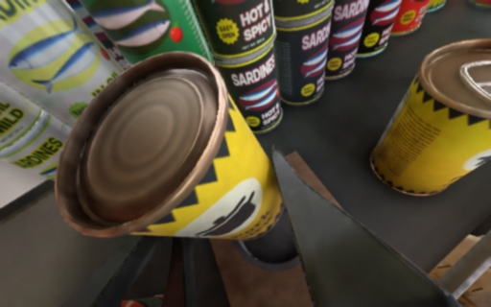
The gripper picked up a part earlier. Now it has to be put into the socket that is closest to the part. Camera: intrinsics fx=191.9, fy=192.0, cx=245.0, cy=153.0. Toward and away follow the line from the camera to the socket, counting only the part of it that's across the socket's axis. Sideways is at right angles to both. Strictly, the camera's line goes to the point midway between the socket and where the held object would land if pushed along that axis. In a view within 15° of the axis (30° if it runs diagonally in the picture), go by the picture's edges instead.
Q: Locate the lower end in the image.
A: (244, 195)

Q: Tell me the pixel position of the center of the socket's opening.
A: (271, 218)

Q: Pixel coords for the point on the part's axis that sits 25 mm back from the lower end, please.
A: (228, 185)

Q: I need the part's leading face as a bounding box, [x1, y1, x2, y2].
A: [207, 157, 285, 240]

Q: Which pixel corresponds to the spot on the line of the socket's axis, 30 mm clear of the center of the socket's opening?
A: (265, 205)

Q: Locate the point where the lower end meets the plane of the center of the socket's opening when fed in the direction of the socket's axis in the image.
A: (251, 206)

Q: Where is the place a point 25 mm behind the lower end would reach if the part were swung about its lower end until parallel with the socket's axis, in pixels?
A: (232, 179)

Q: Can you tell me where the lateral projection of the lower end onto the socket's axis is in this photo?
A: (267, 209)

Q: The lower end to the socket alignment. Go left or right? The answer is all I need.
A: right

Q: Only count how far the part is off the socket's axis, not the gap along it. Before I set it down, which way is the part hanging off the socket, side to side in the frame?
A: Left

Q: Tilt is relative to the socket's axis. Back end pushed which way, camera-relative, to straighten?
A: Away from the camera.

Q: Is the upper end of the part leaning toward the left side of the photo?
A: Yes

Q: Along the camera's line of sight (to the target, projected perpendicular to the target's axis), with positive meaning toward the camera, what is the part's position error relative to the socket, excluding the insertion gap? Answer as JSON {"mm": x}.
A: {"mm": -16}

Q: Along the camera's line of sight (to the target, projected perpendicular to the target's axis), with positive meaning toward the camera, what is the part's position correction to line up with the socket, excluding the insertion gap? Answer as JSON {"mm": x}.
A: {"mm": 16}
